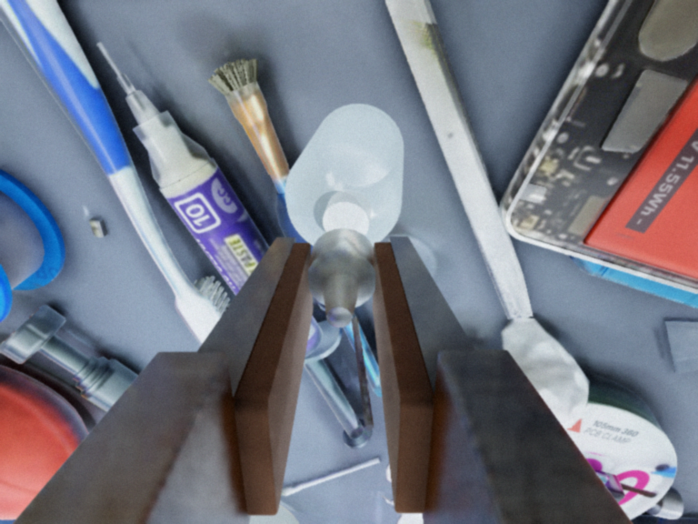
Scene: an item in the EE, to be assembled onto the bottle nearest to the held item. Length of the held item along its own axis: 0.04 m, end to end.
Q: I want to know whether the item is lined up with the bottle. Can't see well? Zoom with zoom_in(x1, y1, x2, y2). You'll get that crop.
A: zoom_in(250, 180, 470, 400)
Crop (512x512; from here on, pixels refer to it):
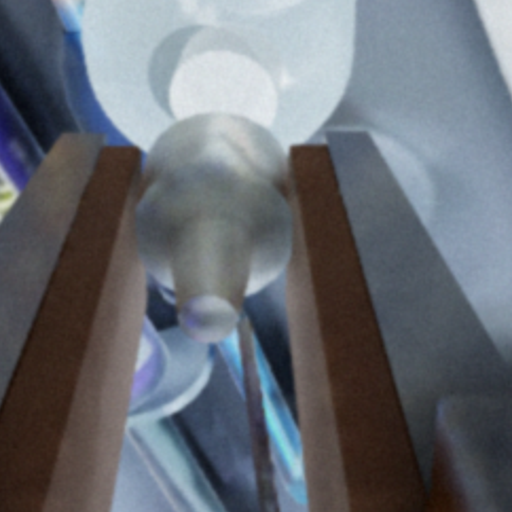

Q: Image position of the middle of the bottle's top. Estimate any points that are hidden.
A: (223, 100)

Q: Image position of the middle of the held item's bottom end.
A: (217, 179)

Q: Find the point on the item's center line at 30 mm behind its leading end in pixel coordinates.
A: (200, 423)

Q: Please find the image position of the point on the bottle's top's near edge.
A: (234, 51)

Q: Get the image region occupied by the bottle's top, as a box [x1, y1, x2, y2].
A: [168, 50, 277, 147]

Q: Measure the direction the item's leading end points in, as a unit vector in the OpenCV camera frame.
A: [0.02, -0.50, 0.87]

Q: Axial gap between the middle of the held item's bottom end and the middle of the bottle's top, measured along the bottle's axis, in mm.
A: 5.2 mm

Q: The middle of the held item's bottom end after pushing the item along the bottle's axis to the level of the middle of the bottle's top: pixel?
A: (224, 149)

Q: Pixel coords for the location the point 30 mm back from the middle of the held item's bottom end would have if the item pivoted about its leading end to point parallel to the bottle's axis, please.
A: (158, 439)

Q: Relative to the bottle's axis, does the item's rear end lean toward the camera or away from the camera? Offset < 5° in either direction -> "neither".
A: neither

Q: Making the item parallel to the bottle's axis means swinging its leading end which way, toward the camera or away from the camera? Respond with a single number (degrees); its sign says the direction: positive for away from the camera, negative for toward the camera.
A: -4

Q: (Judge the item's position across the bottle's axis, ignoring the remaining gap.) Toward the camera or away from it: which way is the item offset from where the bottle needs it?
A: Away

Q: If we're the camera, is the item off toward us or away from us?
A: away from us

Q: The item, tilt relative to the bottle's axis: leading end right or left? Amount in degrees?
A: Left, 4°

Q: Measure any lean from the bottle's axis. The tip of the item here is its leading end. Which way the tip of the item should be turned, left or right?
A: It should be turned to the right.

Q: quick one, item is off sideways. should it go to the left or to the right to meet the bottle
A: to the left

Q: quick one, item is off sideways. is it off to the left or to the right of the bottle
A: to the right
